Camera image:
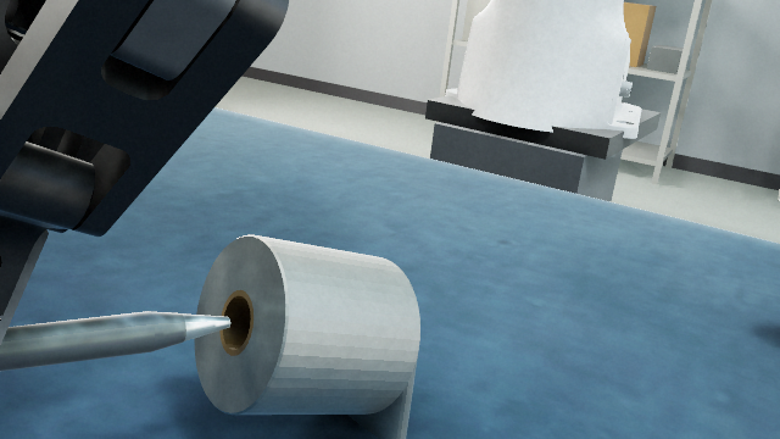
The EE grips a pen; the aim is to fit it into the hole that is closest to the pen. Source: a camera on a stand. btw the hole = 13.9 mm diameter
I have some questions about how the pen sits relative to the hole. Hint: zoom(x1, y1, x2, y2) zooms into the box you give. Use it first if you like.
zoom(110, 220, 300, 410)
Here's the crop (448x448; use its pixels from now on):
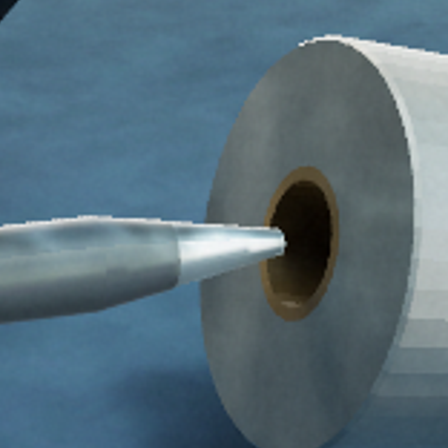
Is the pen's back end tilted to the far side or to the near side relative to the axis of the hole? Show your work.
If it were straight, the pen would be seen about 61° from end-on
It's seen about 67° from end-on
Its back end leans 67 - 61 = 6° to the far side, so its leading end points to the near side
Answer: far side
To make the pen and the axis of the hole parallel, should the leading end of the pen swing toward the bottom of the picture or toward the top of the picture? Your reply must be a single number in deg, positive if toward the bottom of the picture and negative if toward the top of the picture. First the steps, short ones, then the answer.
Leading end at (279, 241)
20 mm back along its center line: (96, 263)
If it were straight, that would be at (104, 226)
The difference has a component of 37.9 px toward the bottom of the picture
At about 9.96 px/mm, that's 37.9 / 9.96 = 3.8 mm
Its back end leans asin(3.8 / 20) = 11° that way, so its leading end points toward the top of the picture
Answer: 11
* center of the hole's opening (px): (298, 242)
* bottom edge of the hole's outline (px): (290, 307)
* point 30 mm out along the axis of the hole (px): (31, 220)
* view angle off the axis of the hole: 60°
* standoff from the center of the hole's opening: 2.4 mm
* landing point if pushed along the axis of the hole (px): (299, 243)
